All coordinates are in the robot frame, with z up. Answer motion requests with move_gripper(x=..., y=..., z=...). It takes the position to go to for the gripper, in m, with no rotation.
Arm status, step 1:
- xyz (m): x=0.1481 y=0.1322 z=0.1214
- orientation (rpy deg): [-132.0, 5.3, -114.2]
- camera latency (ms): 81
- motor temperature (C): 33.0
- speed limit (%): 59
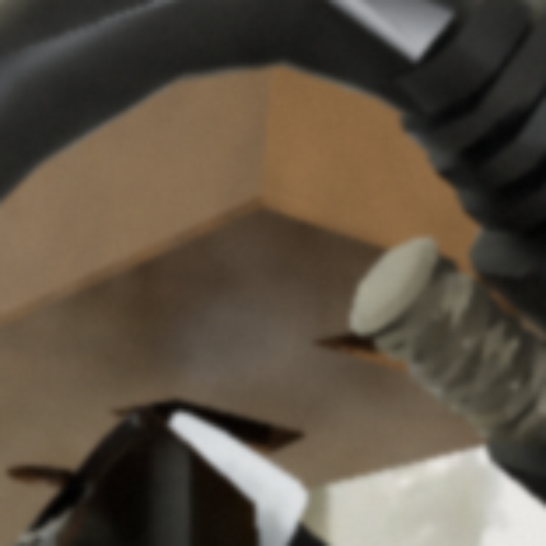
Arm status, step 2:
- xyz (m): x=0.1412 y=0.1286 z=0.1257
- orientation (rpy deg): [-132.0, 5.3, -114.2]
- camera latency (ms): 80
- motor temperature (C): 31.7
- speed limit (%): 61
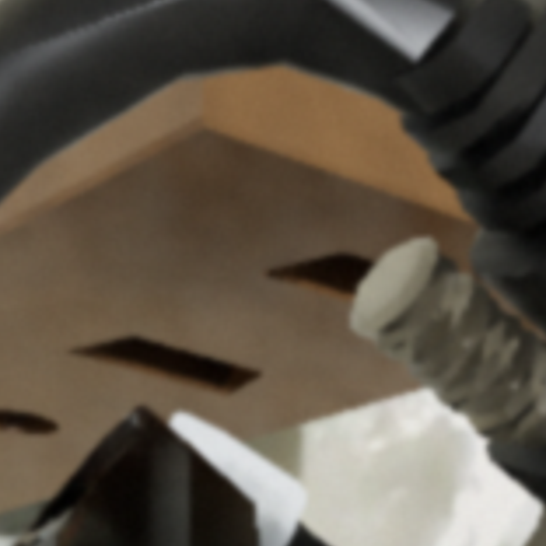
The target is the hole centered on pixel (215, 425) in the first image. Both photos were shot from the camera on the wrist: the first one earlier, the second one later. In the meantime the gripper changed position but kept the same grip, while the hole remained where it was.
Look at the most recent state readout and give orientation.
[-132.0, 5.3, -114.2]

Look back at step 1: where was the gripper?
x=0.1481 y=0.1322 z=0.1214

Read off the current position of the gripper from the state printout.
x=0.1412 y=0.1286 z=0.1257
